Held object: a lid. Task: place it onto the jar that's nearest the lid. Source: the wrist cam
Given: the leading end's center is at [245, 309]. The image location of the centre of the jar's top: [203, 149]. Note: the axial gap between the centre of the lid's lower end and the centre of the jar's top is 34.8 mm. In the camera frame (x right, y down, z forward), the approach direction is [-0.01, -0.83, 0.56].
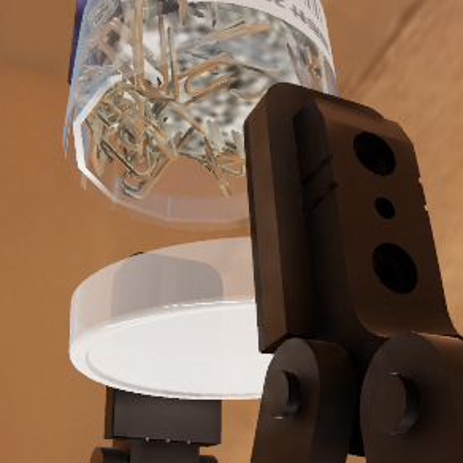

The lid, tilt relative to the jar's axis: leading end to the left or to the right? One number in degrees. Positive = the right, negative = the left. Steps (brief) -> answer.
Leading end at [245, 309]
10 mm back along its center line: [248, 368]
If it were straight, that would be at [247, 365]
The difference has a component of 1.5 px to the right
At about 6.25 px/mm, that's 1.5 / 6.25 = 0.2 mm
Its rear end leans asin(0.2 / 10) = 1° that way, so its leading end points to the left
Final answer: -1
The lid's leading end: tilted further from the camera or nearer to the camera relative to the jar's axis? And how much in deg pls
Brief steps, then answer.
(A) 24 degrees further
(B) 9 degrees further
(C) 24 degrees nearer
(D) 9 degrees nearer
If it were straight, the lid would be seen about 62° from end-on
It's seen about 71° from end-on
Its rear end leans 71 - 62 = 9° further from the camera, so its leading end points nearer to the camera
Final answer: D
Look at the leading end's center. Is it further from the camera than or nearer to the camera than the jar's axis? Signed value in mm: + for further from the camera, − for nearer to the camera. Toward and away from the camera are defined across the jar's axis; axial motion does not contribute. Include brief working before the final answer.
Leading end at [245, 309], jar at [203, 149]
Gap along the axis ≈ 34.8 mm
Pushed straight on, it lands at [239, 147]
Its miss has a component of 1.2 px nearer to the camera
Scale that way ≈ 3.35 px/mm
Offset = 1.2 / 3.35 = 0.4 mm
Final answer: -0.4
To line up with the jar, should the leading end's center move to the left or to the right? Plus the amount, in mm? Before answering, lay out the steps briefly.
Leading end at [245, 309], jar at [203, 149]
Gap along the axis ≈ 34.8 mm
Pushed straight on, it lands at [239, 147]
Its miss has a component of 35.8 px to the right
Scale that way ≈ 5.21 px/mm
Offset = 35.8 / 5.21 = 6.9 mm
Final answer: left, 6.9 mm
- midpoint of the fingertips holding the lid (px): [230, 211]
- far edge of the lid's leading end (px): [241, 356]
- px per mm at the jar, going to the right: 5.2
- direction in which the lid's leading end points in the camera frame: [-0.04, -0.90, 0.43]
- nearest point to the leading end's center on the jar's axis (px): [203, 311]
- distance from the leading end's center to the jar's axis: 6.9 mm
